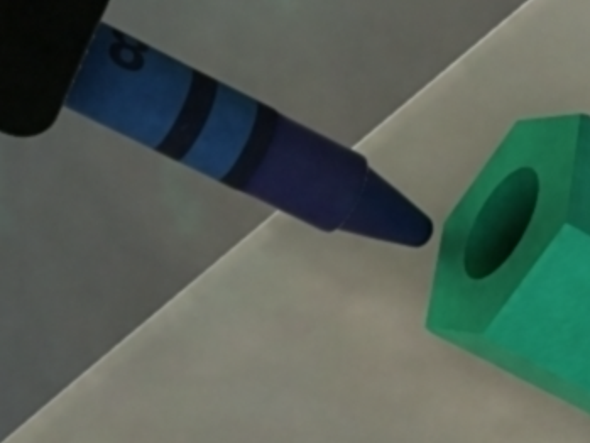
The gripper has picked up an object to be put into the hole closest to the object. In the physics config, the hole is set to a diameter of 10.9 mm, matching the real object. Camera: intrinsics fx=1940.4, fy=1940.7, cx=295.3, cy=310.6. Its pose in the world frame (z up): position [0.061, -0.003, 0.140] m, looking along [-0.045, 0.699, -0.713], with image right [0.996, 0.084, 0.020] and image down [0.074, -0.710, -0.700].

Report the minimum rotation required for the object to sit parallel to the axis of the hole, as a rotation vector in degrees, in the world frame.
[0, 2, 0]
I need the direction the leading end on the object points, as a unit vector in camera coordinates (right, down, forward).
[0.86, 0.40, 0.32]
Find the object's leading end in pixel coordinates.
(429, 236)
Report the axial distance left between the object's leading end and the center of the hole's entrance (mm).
2 mm
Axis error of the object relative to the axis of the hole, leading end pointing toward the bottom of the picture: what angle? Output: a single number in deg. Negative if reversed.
-1
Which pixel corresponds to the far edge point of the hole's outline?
(479, 212)
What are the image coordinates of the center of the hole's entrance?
(500, 222)
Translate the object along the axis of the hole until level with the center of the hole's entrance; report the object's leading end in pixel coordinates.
(445, 244)
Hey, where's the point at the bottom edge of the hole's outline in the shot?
(470, 278)
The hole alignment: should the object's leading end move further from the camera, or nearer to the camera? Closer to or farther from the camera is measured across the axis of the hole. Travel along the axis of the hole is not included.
Nearer
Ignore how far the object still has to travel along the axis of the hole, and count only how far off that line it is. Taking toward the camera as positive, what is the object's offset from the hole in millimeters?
-9 mm
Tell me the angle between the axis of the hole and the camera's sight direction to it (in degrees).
67°
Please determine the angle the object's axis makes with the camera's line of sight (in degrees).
69°
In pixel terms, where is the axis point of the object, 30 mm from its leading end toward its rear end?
(138, 91)
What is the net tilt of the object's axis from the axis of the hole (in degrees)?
2°
